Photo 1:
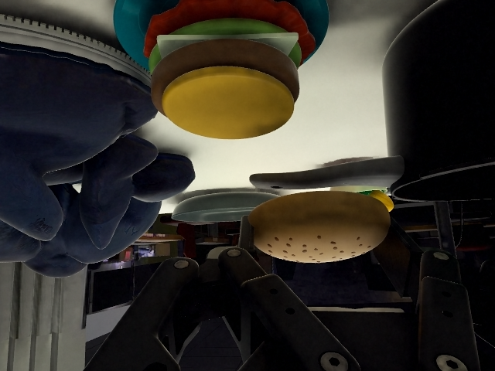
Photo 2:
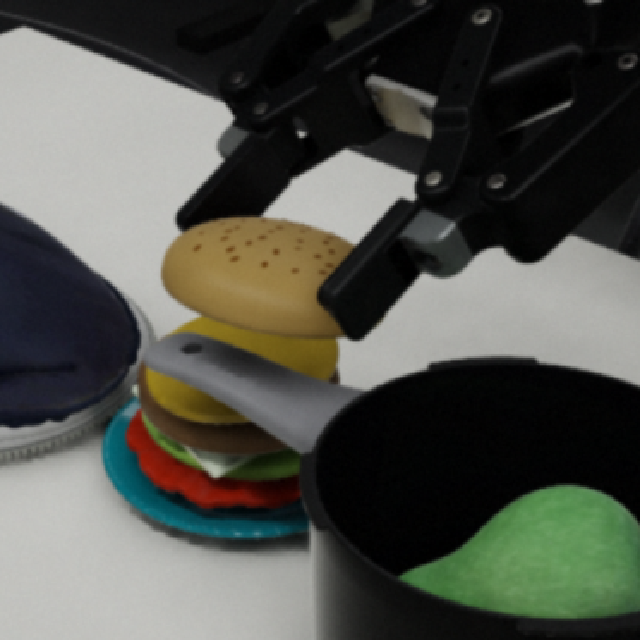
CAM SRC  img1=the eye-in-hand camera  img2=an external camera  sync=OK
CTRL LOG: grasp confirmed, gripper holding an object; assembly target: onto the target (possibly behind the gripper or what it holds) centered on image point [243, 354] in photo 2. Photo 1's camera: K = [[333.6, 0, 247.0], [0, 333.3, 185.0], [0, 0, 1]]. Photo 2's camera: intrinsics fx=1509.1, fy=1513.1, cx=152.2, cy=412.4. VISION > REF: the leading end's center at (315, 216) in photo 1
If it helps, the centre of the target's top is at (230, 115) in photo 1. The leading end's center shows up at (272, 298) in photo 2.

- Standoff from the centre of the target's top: 47.8 mm
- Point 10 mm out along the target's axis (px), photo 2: (243, 329)
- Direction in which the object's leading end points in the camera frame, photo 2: [-0.14, 0.90, 0.41]
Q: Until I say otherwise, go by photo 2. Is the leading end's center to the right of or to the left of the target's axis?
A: Right
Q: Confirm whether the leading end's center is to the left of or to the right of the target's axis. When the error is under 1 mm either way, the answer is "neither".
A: Right
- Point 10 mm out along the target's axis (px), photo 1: (231, 135)
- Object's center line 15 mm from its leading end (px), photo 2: (281, 250)
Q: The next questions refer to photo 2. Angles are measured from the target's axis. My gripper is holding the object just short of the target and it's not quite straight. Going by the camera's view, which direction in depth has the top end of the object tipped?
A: Away from the camera
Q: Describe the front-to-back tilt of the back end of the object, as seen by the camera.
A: Leaning away from the camera
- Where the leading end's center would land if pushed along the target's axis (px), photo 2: (269, 428)
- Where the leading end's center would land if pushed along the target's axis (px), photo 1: (306, 125)
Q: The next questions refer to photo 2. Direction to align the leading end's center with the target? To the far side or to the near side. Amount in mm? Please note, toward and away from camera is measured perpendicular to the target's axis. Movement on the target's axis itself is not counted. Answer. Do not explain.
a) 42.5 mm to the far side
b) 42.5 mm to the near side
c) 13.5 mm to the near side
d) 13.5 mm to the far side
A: a
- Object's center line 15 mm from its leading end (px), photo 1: (317, 246)
